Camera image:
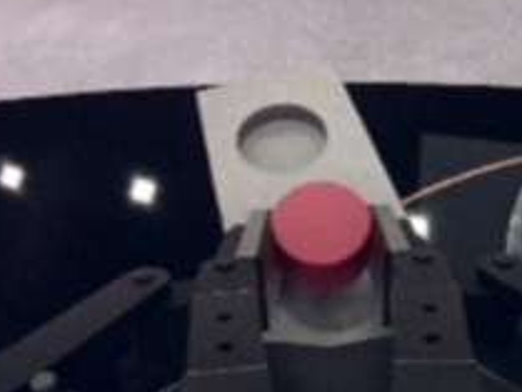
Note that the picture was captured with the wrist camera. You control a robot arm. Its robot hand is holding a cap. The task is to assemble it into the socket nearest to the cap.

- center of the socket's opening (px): [331, 279]
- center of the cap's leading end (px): [322, 247]
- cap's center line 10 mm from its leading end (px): [321, 231]
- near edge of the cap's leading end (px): [324, 293]
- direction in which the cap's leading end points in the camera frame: [0.01, 0.61, 0.79]
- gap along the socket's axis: 10.9 mm
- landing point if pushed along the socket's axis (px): [323, 263]
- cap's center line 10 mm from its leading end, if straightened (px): [321, 230]
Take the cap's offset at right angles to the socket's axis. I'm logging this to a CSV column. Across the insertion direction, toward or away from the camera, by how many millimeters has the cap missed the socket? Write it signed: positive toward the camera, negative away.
-5.9
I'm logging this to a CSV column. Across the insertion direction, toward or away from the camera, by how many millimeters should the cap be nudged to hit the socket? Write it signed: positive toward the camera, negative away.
5.9
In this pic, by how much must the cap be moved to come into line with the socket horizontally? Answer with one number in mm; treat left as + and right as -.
-2.4 mm
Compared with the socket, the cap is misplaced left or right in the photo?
Left
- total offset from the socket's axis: 6.3 mm
